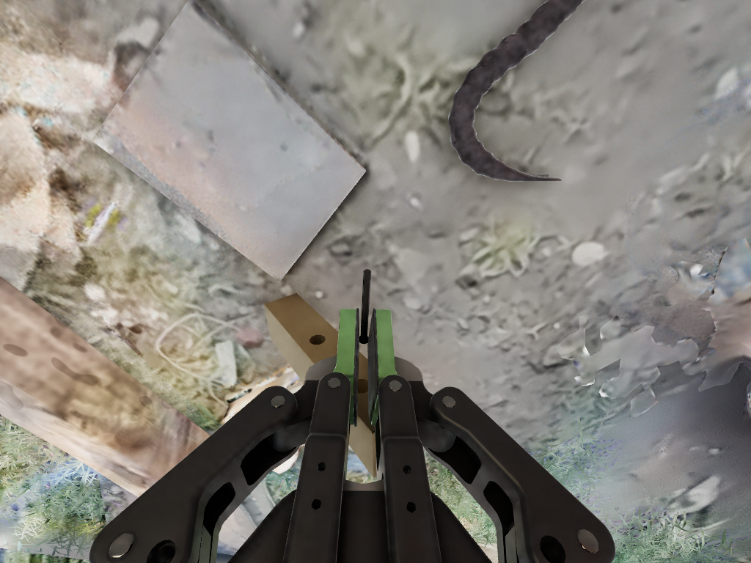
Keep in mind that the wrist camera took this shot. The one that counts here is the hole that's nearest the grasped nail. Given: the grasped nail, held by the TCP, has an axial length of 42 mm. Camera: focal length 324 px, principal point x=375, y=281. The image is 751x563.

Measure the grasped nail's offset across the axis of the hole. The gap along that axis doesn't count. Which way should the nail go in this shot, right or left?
It should go left.

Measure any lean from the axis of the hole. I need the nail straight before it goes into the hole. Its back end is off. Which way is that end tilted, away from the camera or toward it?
Toward the camera.

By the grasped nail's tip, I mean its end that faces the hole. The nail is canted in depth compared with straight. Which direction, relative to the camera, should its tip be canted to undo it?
Toward the camera

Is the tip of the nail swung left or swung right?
It's swung left.

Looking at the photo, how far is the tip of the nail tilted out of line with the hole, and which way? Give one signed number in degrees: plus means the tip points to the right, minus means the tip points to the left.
-3.7°

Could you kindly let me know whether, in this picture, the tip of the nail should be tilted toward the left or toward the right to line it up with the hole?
The tip should be tilted toward the right.
